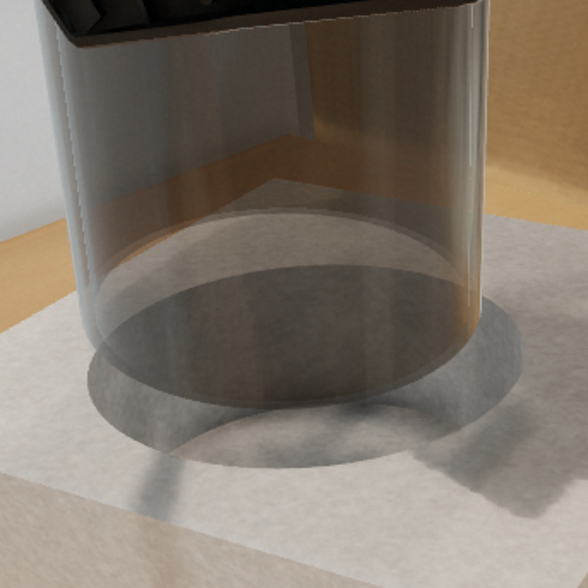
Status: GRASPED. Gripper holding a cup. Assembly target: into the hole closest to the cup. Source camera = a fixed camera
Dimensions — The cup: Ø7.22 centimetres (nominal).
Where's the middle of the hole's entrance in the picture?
(309, 352)

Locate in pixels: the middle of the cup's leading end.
(284, 296)

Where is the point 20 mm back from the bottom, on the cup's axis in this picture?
(278, 194)

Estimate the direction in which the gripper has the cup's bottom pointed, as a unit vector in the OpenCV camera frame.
[-0.05, 0.75, 0.66]

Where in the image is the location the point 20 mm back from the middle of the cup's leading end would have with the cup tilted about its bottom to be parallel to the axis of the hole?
(272, 190)

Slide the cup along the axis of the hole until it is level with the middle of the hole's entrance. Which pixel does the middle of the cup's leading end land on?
(287, 318)

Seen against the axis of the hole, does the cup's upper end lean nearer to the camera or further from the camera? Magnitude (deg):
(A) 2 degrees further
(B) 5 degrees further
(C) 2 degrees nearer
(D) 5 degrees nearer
D

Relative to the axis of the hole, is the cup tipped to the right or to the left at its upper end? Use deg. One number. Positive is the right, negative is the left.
3

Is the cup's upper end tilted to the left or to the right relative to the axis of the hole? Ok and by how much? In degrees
Right, 3 degrees

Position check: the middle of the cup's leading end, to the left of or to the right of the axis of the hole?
Left

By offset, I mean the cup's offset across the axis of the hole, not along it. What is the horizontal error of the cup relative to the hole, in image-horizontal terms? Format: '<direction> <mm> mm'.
left 3 mm

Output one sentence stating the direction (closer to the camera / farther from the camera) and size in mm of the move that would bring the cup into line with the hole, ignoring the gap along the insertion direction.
Move it 14 mm closer to the camera.

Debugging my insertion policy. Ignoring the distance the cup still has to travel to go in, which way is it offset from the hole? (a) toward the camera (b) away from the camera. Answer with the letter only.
b
